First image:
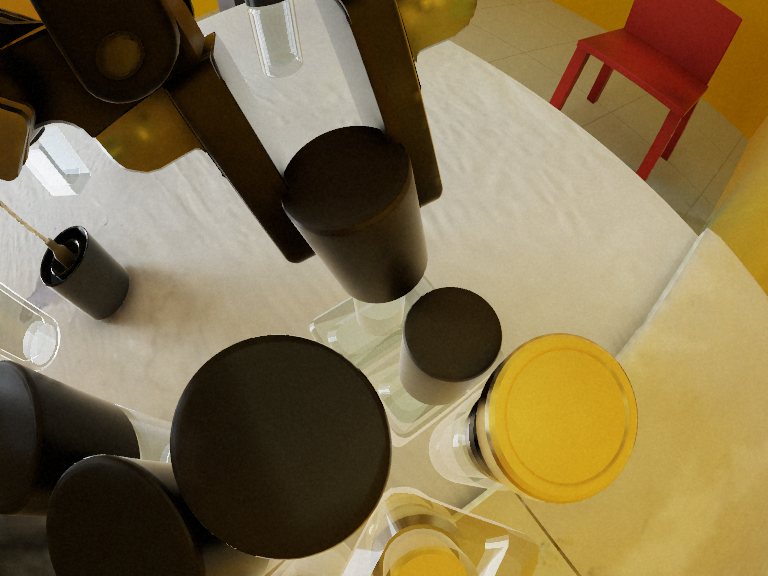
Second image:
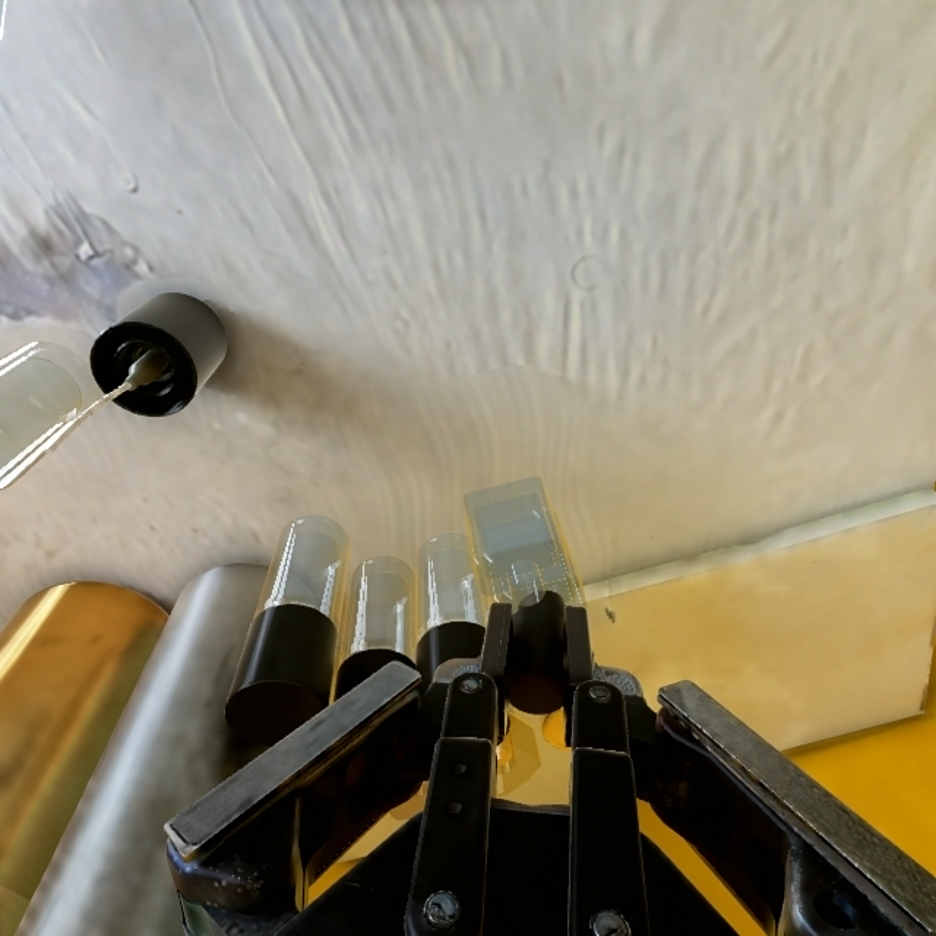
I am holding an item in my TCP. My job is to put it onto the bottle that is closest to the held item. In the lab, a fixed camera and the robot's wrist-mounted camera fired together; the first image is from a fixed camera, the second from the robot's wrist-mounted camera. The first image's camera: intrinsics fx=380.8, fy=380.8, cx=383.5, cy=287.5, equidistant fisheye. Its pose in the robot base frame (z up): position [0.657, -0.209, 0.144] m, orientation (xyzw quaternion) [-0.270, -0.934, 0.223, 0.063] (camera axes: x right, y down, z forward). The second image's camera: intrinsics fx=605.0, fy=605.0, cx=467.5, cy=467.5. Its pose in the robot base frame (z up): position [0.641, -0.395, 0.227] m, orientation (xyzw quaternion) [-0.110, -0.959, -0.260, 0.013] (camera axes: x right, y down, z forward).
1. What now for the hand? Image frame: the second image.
Swing the item's tail end 11° right, pivoting on its leading end. Then slide it straight on.
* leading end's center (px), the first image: (379, 258)
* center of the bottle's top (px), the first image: (379, 295)
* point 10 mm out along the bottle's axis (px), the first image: (378, 275)
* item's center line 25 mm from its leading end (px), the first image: (346, 182)
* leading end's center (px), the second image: (537, 627)
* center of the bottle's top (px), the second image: (528, 592)
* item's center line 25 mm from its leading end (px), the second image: (536, 687)
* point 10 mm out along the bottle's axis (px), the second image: (532, 612)
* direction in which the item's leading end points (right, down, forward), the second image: [0.12, -0.51, 0.85]
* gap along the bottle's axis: 17.1 mm
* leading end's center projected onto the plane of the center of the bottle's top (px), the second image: (529, 593)
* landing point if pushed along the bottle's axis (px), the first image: (380, 295)
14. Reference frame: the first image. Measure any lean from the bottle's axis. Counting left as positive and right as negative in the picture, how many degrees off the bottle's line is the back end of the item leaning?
10°
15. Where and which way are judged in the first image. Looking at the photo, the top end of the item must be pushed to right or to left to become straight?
right
